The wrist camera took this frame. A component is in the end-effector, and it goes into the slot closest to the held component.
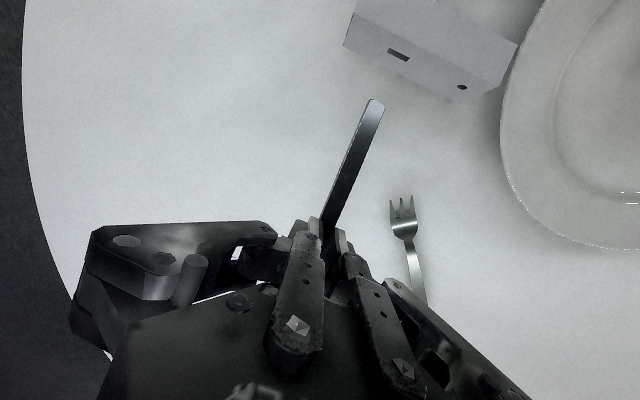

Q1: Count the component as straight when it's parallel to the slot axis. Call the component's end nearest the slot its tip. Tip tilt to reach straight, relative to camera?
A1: 3° toward the camera.
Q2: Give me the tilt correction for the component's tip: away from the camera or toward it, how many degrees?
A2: Toward the camera, 3°
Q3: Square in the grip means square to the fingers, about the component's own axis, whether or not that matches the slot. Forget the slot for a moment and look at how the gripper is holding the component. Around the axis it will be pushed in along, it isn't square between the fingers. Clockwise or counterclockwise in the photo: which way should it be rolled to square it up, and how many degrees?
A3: counterclockwise, 11 degrees
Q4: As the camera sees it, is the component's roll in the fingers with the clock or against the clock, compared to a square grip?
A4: with the clock
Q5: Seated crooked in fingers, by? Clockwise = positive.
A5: +11°
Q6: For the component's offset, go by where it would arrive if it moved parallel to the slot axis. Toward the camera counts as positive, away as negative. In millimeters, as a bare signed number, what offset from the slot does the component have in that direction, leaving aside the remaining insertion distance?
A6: -4
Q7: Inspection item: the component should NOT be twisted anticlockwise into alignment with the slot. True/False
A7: False
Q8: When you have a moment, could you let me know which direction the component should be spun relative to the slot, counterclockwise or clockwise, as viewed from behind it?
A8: Counterclockwise
